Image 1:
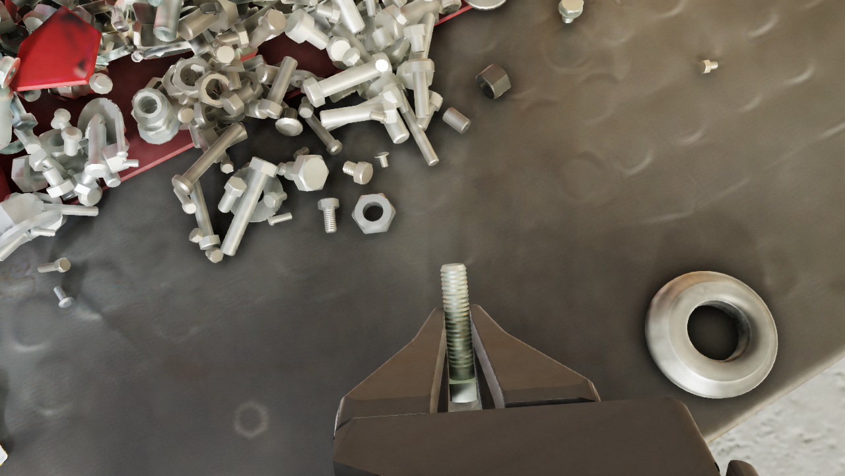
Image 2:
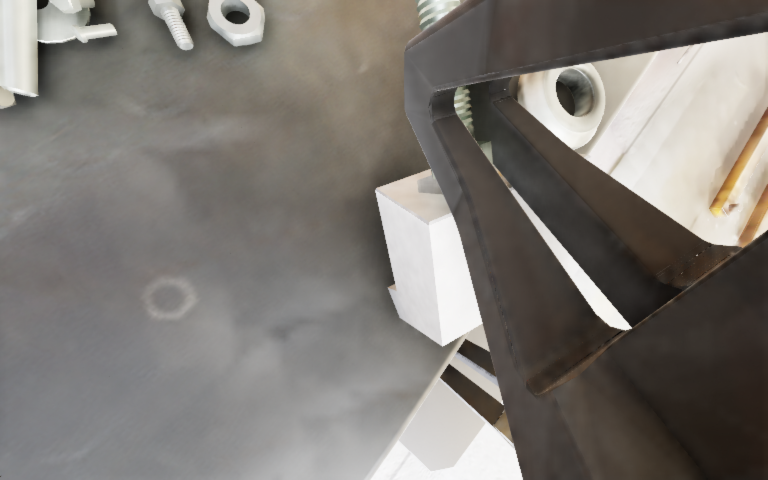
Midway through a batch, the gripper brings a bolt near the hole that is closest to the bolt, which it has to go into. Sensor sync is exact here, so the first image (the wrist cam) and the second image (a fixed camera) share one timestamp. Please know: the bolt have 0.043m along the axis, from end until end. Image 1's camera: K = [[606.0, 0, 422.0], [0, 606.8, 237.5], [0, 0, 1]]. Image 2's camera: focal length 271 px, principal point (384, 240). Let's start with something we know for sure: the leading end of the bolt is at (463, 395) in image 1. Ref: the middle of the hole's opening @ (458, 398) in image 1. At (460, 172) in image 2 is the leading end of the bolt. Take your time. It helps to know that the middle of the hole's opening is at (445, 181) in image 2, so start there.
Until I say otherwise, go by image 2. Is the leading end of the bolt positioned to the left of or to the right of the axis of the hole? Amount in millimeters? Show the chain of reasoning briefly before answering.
Leading end at (460, 172), hole at (445, 181)
Gap along the axis ≈ 2.8 mm
Pushed straight in, it lands at (460, 182)
Its miss has a component of 15.1 px to the right
Scale that way ≈ 4.0 px/mm
Offset = 15.1 / 4.0 = 3.8 mm
Final answer: 3.8 mm right
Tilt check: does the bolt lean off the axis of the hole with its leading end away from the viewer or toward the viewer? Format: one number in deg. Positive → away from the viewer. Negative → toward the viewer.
-6
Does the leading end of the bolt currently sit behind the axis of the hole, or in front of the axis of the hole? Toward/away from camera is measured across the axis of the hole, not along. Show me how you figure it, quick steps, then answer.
Image 2: leading end at (460, 172), hole at (445, 181)
Image 1: leading end at (463, 395), hole at (458, 398)
Let g be the gap along the axis, d the offset away from image 2's camera, and s the offset to the right in image 2
s ≈ 3.8 mm
In image 2 it looks 2.0 mm out along the axis: 0.93 g + 0.37 d - 0.01 s = 2.0
In image 1 it looks 2.0 mm across the axis (right is positive): 0.6 d + 0.8 s = 2.0
Solving: g = 2.9 mm, d = -1.7 mm
Final answer: in front
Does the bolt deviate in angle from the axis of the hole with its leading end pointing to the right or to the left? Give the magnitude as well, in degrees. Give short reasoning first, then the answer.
Leading end at (460, 172)
30 mm back along its center line: (441, 28)
If it were straight, that would be at (454, 21)
The difference has a component of 14.3 px to the left
At about 5.35 px/mm, that's 14.3 / 5.35 = 2.7 mm
Its tail end leans asin(2.7 / 30) = 5° that way, so its leading end points to the right
Final answer: 5 deg right
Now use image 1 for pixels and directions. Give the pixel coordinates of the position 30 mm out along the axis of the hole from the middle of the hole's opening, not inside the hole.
(451, 313)
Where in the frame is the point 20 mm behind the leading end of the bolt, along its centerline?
(458, 335)
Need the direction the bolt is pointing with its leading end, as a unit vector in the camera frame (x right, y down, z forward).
[0.09, 0.99, 0.07]
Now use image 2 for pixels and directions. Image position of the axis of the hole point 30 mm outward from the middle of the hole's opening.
(436, 43)
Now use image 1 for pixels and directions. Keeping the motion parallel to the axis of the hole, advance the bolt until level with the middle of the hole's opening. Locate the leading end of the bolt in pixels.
(464, 403)
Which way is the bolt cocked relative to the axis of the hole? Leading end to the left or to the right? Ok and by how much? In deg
1 deg right
